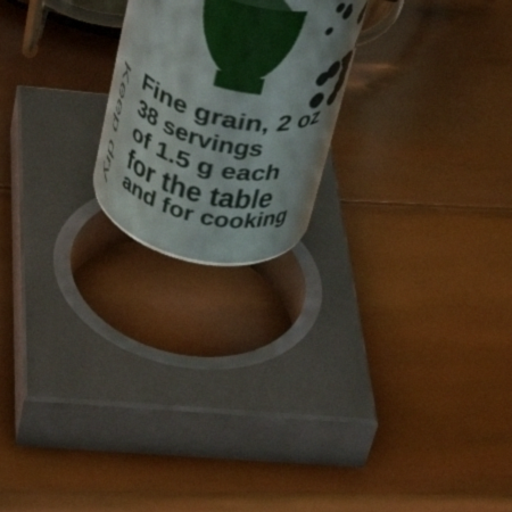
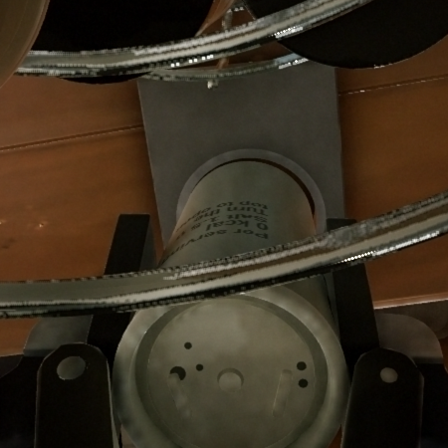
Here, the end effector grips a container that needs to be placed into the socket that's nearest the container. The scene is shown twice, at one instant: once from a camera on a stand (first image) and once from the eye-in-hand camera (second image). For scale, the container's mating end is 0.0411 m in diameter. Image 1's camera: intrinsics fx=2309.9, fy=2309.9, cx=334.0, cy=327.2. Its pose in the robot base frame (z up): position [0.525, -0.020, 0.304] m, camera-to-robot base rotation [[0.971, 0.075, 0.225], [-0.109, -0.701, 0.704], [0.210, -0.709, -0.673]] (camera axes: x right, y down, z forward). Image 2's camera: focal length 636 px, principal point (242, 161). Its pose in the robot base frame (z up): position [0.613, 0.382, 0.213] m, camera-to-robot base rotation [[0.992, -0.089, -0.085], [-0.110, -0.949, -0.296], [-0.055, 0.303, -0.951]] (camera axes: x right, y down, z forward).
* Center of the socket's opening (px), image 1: (189, 272)
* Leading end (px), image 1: (200, 201)
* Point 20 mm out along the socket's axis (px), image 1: (207, 193)
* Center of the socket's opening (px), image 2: (250, 220)
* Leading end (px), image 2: (248, 222)
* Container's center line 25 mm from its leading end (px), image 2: (245, 249)
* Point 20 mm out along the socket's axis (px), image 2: (248, 245)
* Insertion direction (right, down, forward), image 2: [0.05, -0.30, 0.95]
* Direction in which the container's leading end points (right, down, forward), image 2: [0.04, -0.21, 0.98]
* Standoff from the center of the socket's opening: 14 mm
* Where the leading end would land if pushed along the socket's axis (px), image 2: (249, 206)
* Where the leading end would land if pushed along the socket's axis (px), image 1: (188, 254)
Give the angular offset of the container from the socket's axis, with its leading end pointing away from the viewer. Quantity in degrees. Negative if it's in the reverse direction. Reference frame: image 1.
-6
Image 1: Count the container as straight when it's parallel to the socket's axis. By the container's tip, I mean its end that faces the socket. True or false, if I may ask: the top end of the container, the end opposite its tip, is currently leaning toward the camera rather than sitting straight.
False
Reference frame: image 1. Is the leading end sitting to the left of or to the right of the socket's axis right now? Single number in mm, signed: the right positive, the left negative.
-1
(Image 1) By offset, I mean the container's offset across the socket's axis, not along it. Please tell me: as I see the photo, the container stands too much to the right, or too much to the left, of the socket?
Too much to the left
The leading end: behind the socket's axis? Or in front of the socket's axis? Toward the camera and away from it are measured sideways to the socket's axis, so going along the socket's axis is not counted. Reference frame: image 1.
Behind
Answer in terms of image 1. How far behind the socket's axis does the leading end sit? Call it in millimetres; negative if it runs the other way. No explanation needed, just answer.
5
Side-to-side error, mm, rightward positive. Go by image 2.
-1 mm
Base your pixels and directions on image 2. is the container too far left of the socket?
yes
